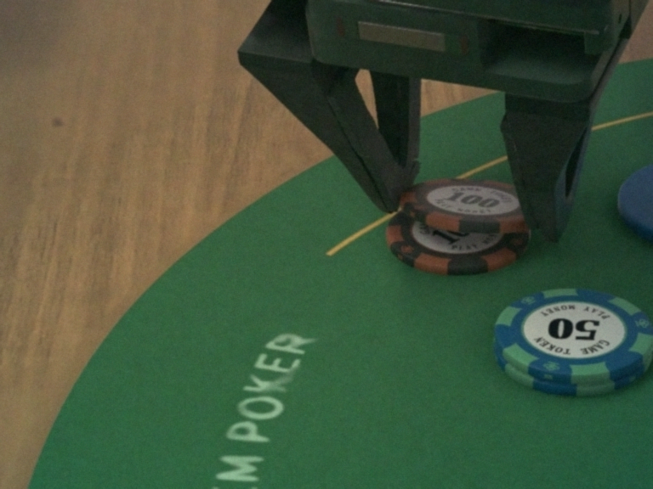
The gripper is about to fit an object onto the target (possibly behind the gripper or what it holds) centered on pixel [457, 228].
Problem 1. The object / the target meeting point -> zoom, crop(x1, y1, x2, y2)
crop(270, 80, 620, 430)
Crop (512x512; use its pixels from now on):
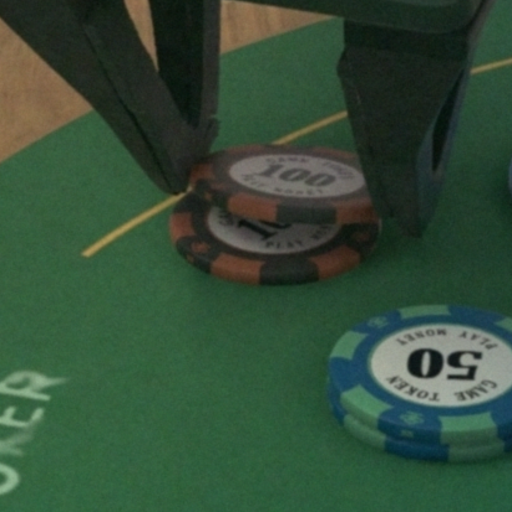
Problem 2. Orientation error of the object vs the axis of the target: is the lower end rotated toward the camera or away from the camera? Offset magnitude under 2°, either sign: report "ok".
toward
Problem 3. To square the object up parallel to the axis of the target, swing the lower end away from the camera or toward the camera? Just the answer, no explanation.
away
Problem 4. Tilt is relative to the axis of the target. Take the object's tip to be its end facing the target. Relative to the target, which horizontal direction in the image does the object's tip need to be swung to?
Right
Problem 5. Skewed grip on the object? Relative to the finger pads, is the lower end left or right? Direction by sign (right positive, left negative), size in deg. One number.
-0.1
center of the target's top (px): [274, 217]
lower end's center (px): [295, 191]
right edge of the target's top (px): [381, 217]
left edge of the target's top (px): [168, 218]
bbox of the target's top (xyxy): [171, 166, 380, 273]
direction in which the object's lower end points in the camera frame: [-0.05, 0.94, 0.33]
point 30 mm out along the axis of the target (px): [273, 77]
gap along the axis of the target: 6.6 mm
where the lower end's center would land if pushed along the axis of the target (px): [295, 221]
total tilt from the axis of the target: 13.0°
